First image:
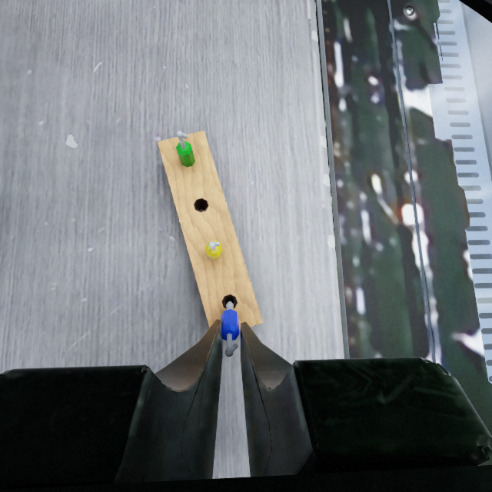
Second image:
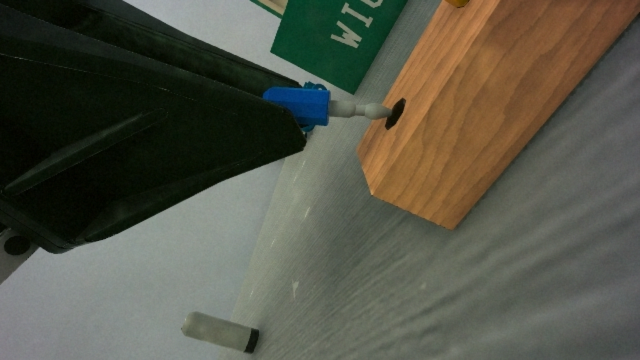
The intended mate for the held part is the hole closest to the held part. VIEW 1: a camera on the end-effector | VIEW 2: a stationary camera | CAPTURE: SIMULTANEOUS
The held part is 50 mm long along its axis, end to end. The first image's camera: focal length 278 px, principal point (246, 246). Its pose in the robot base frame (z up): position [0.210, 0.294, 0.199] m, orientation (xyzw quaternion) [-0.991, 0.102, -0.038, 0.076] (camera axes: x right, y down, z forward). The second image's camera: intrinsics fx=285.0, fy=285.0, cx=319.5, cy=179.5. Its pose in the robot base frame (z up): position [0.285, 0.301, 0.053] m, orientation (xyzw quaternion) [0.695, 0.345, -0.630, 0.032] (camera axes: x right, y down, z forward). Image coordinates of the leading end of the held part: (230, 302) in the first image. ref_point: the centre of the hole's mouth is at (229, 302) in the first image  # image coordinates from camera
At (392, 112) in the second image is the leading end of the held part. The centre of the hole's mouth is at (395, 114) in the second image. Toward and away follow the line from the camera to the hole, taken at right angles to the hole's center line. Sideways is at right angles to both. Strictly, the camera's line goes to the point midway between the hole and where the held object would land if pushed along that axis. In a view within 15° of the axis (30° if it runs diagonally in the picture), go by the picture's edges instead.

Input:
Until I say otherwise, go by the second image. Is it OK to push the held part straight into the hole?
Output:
No. Swing the held part's back end 23° up in the image and 10° toward the camera, pivoting on its leading end. Then guide it straight in.
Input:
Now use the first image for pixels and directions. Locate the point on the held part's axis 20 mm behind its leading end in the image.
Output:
(229, 319)
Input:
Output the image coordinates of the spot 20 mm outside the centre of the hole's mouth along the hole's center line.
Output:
(229, 303)
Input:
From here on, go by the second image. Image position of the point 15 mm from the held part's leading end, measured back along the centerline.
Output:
(336, 108)
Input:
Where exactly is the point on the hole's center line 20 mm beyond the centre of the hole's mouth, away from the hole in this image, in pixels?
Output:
(329, 79)
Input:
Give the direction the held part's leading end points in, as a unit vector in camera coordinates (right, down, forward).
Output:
[0.99, 0.09, -0.09]
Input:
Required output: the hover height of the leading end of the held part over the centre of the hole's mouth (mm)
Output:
1
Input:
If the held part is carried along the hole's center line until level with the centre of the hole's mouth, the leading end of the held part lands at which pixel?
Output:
(395, 114)
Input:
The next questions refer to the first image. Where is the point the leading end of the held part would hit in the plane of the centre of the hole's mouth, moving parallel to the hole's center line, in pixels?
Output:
(229, 302)
